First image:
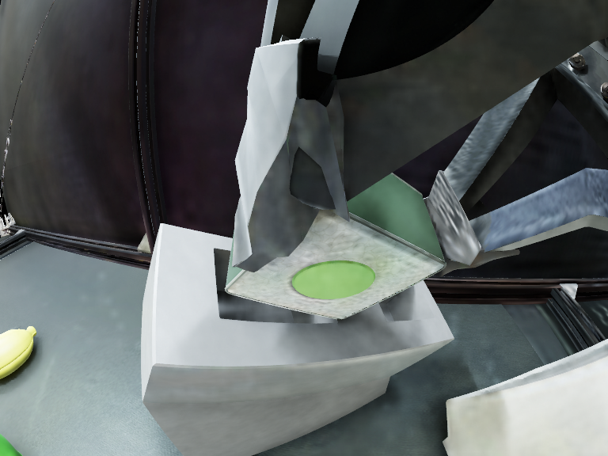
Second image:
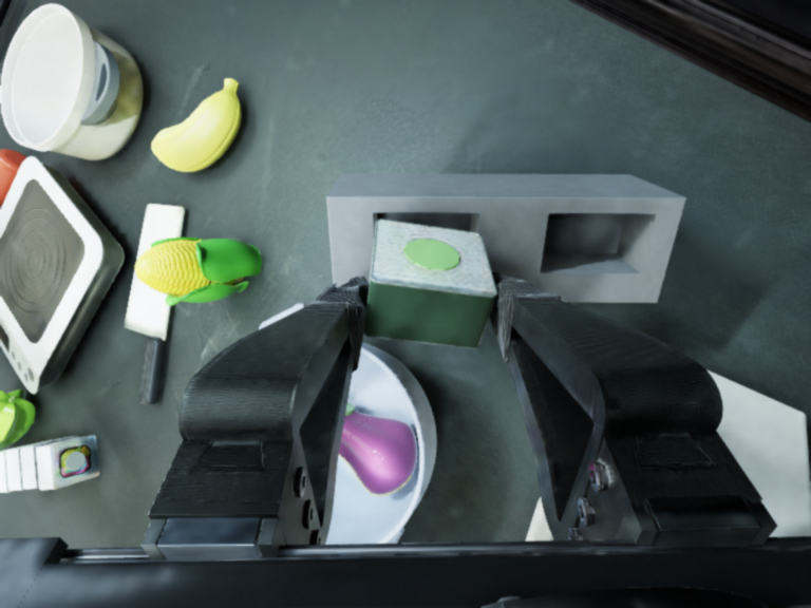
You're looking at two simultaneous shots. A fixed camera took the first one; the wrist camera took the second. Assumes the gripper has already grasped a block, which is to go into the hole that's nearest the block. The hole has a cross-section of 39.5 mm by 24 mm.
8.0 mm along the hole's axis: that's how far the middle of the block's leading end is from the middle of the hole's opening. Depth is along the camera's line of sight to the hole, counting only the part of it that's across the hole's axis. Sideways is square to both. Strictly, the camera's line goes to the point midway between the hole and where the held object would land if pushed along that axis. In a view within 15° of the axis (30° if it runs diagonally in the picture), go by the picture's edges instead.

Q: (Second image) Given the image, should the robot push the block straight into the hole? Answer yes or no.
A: No. Swing the block's tail end 12 deg to the near side, pivoting on its leading end. Turn it 9 deg counterclockwise, as seen from its tail end. Shift the block 0.8 mm right. Then guide it straight in.
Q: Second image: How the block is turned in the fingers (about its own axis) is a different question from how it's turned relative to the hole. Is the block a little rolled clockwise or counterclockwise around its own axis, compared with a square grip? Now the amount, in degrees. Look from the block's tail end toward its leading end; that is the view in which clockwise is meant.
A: 9 deg clockwise
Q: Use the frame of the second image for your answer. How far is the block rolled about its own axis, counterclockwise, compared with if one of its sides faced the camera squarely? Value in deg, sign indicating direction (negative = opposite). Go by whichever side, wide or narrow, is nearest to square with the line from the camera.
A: -13
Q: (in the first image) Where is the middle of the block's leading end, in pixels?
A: (288, 273)
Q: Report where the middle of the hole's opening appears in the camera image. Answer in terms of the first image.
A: (277, 288)
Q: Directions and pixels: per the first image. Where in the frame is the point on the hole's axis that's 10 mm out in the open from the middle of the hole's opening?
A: (293, 269)
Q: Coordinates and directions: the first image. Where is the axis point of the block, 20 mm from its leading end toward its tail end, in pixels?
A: (333, 240)
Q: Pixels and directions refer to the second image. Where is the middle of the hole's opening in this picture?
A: (425, 243)
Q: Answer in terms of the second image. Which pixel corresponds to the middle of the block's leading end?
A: (424, 251)
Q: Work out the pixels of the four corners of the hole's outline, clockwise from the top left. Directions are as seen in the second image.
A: (372, 212), (479, 212), (475, 273), (374, 272)
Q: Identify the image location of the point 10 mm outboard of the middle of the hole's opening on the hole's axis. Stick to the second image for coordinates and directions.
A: (426, 252)
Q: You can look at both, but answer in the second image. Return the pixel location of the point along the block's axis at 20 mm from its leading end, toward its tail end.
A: (426, 282)
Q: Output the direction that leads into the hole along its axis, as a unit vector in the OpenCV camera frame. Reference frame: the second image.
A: [0.01, -0.44, 0.90]
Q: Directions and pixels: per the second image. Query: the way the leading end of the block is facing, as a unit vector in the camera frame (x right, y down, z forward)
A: [0.00, -0.61, 0.79]
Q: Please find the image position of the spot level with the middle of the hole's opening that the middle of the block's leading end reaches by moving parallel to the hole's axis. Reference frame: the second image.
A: (423, 244)
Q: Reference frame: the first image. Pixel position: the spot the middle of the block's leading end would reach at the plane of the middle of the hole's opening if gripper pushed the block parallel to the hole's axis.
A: (275, 288)
